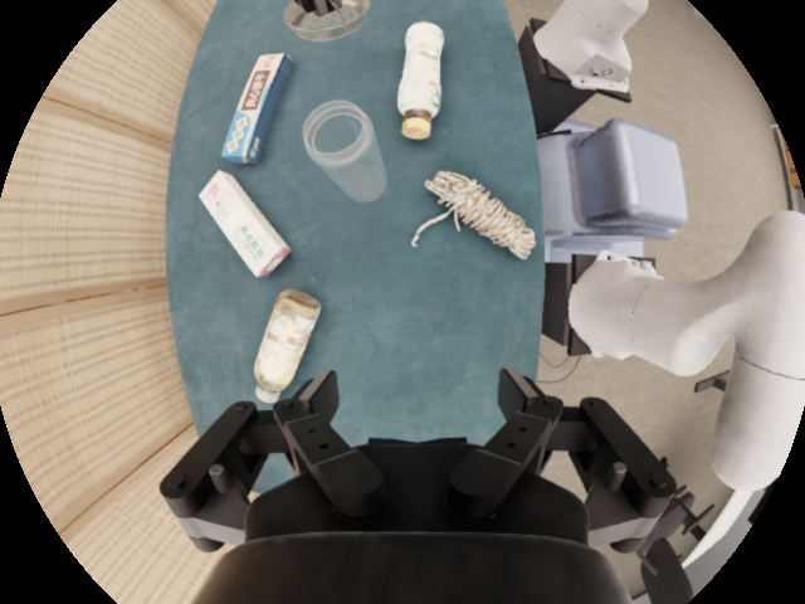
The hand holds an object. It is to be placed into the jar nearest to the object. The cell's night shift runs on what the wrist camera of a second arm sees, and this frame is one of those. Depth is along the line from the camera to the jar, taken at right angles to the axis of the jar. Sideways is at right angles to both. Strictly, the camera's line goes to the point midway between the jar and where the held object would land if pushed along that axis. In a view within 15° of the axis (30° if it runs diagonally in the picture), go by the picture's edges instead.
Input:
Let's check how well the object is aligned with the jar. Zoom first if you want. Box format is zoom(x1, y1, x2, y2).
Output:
zoom(240, 0, 470, 230)
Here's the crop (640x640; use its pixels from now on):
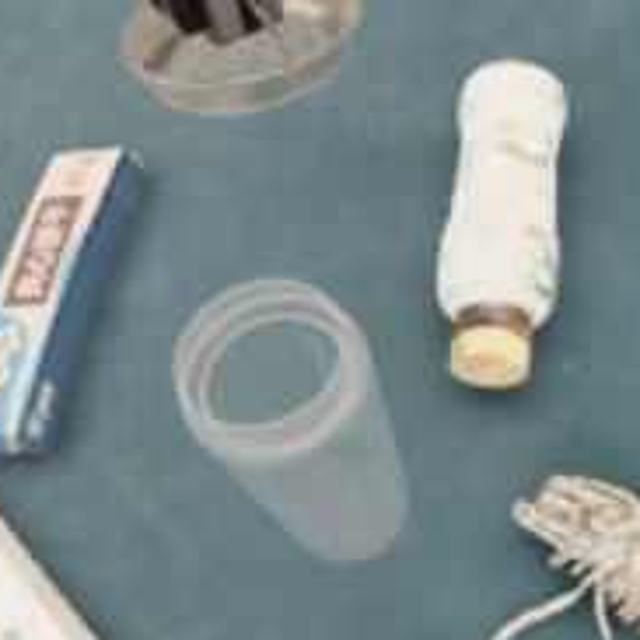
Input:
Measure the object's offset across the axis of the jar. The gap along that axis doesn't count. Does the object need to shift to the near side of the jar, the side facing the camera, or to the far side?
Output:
near
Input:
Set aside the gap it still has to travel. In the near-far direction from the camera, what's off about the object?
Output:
It's too far from the camera.
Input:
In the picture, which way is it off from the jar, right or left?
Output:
right
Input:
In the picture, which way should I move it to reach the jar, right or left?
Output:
left
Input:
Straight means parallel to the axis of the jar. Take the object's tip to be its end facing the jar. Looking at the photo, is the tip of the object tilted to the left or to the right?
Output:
To the left.
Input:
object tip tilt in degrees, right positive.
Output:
-5.4
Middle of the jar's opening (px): [257, 350]
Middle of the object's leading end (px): [249, 60]
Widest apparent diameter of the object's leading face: 192 px
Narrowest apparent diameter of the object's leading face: 102 px
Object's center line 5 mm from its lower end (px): [246, 45]
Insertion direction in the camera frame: [0.03, -0.14, 0.99]
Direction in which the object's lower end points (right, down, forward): [-0.06, -0.11, 0.99]
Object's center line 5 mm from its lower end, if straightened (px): [244, 46]
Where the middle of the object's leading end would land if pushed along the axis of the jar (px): [321, 262]
